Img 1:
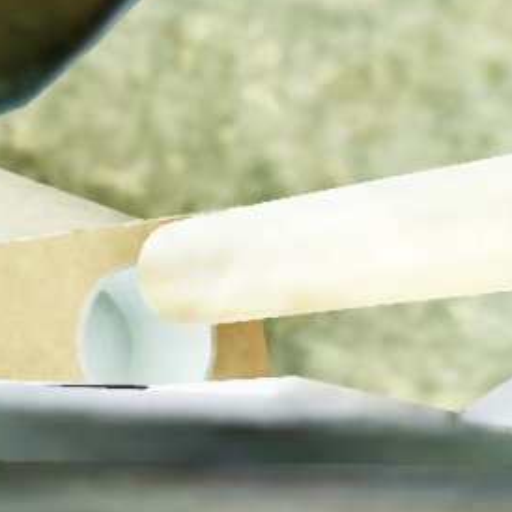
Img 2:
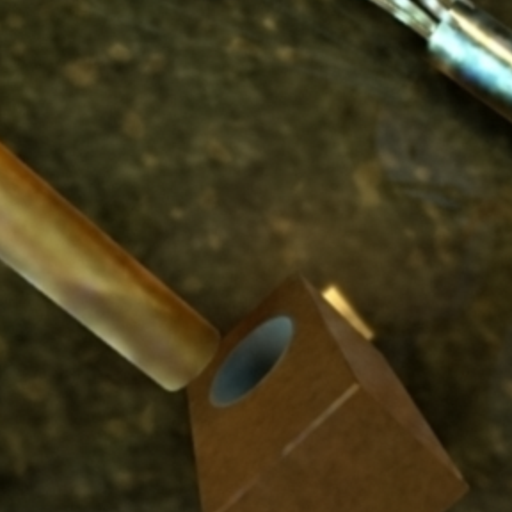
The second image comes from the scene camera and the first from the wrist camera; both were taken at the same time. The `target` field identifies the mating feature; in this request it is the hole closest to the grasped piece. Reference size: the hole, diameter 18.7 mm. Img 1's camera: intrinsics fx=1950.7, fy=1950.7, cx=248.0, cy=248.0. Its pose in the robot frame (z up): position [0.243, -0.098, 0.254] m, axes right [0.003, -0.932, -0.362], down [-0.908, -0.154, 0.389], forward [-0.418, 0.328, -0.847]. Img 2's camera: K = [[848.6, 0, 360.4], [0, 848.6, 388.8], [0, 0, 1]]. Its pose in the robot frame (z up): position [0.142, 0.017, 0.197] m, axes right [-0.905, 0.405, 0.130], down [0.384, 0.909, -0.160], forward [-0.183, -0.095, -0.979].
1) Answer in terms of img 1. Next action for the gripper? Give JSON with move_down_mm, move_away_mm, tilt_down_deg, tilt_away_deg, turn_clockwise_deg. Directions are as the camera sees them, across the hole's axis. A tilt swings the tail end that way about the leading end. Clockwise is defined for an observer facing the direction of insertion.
{"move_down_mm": 7.5, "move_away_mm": -2.6, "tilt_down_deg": 0, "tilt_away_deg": 1, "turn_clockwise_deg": 0}
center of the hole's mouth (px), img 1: [147, 340]
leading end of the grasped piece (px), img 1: [177, 275]
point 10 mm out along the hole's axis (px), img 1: [189, 335]
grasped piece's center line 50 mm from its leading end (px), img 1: [420, 234]
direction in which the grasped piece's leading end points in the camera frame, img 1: [-0.52, 0.09, 0.85]
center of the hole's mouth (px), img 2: [251, 359]
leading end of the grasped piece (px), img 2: [197, 364]
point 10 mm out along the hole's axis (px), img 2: [208, 321]
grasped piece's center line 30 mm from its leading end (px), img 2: [52, 244]
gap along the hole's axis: 5 mm
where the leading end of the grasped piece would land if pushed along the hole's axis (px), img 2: [218, 382]
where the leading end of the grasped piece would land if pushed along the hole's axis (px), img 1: [157, 278]
